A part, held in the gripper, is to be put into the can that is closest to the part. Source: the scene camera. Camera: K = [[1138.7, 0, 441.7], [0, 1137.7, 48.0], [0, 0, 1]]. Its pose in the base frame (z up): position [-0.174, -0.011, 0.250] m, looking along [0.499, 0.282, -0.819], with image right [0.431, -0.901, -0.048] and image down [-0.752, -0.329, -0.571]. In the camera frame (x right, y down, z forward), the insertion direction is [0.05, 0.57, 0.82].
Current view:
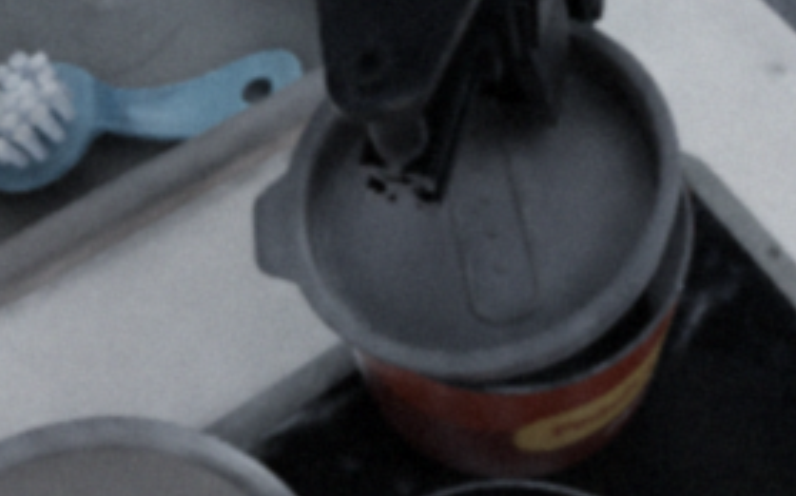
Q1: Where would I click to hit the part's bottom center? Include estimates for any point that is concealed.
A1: (487,201)
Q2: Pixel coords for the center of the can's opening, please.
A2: (504,210)
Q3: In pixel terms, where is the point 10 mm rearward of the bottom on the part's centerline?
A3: (472,172)
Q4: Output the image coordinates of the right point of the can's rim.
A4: (686,207)
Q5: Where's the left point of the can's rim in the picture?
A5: (325,212)
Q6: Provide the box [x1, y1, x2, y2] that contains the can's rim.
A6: [326, 62, 686, 385]
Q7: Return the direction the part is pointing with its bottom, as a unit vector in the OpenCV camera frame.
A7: [0.27, 0.57, 0.78]
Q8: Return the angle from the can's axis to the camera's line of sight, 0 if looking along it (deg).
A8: 27
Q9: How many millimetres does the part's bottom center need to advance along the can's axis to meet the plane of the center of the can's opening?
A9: 8.9 mm
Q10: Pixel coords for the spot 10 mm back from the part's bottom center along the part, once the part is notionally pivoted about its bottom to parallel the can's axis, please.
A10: (486,172)
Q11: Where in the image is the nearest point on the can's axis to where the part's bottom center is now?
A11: (504,186)
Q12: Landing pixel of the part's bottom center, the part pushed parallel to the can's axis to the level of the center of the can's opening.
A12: (488,225)
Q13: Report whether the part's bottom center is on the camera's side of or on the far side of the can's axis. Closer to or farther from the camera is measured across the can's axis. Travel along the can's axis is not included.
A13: camera's side
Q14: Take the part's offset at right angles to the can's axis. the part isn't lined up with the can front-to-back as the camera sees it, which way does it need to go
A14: back, away from the camera
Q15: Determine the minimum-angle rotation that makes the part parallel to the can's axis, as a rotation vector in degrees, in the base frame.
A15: [12, 5, 0]
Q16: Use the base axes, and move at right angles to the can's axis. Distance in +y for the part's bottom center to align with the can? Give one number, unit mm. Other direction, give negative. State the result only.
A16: -1.4
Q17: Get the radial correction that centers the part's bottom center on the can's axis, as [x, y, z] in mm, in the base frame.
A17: [3.8, -1.4, 0.0]
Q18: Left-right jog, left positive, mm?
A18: -2.9 mm
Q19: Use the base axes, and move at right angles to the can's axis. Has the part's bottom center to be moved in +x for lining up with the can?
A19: yes
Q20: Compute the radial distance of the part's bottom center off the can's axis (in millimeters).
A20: 4.1
